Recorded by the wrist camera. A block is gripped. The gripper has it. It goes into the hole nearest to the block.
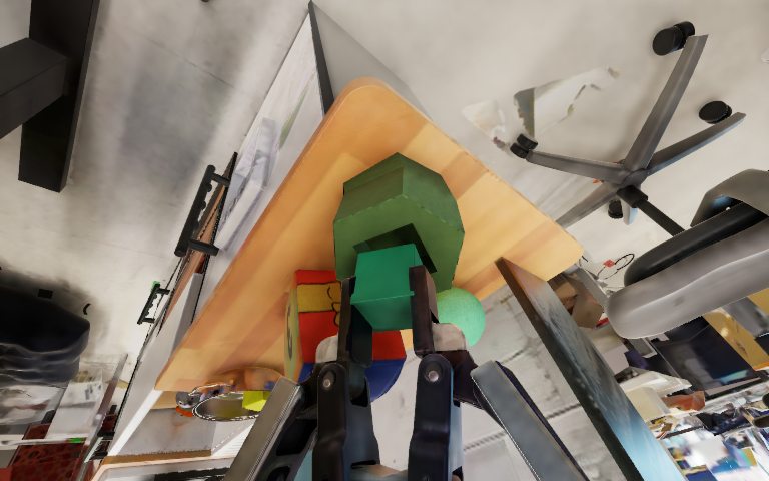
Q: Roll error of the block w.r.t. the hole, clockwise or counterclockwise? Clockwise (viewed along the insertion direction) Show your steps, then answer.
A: Across its leading end, its midline runs from [368, 269] to [421, 261]
Matched to the hole, that would run from [370, 272] to [420, 258]
So it's rolled about 8° clockwise
Final answer: clockwise
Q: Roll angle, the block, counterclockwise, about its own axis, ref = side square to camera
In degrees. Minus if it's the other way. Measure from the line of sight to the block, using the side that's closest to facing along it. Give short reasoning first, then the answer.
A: Across its leading end, its midline runs from [368, 269] to [421, 261]
Square to the camera, that would run from [366, 264] to [422, 267]
So it's rolled about 20° counterclockwise
Final answer: 20
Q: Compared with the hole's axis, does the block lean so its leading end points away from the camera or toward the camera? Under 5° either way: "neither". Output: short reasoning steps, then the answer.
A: If it were straight, the block would be seen about 41° from end-on
It's seen about 52° from end-on
Its rear end leans 52 - 41 = 11° away from the camera, so its leading end points toward the camera
Final answer: toward
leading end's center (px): [394, 265]
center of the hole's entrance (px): [395, 258]
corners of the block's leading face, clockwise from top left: [358, 252], [413, 242], [428, 277], [378, 284]
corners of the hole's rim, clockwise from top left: [352, 245], [412, 223], [437, 271], [381, 288]
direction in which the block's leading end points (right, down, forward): [0.07, -0.73, 0.68]
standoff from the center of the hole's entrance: 6.4 mm
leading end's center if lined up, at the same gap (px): [395, 266]
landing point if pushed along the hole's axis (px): [395, 257]
